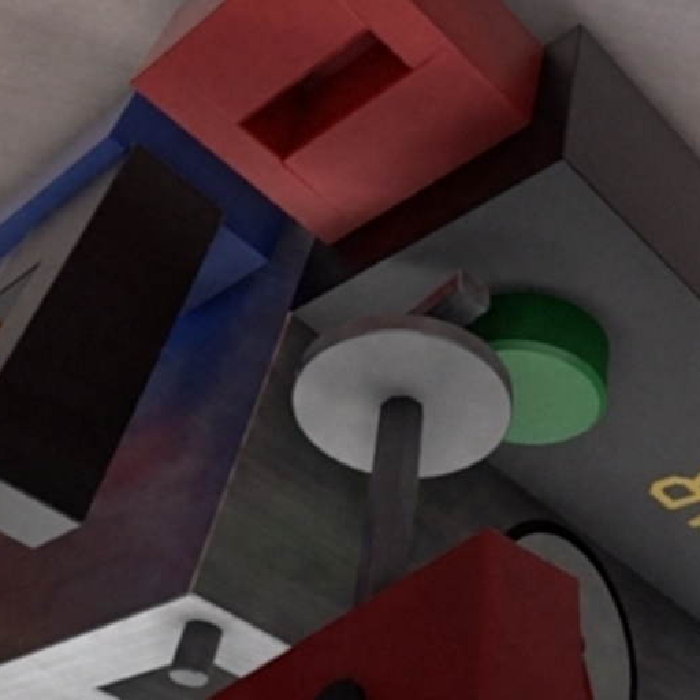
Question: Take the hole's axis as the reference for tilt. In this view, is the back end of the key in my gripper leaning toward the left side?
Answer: No
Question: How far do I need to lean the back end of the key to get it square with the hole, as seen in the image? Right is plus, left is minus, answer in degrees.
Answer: -5°
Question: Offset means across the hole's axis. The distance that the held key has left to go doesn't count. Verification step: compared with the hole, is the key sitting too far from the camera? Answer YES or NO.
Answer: YES
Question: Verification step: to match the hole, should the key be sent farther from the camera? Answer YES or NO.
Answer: NO
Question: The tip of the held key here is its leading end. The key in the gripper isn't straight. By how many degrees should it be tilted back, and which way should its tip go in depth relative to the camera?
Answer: 7°, tip toward the camera
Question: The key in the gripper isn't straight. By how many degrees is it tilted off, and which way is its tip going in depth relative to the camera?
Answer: 7°, tip away from the camera
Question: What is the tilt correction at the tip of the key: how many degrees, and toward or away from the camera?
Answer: 7° toward the camera
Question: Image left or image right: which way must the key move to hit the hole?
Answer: Image left
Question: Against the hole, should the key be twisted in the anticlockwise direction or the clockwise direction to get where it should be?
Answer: clockwise
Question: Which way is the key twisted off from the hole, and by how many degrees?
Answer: Counterclockwise, 6°
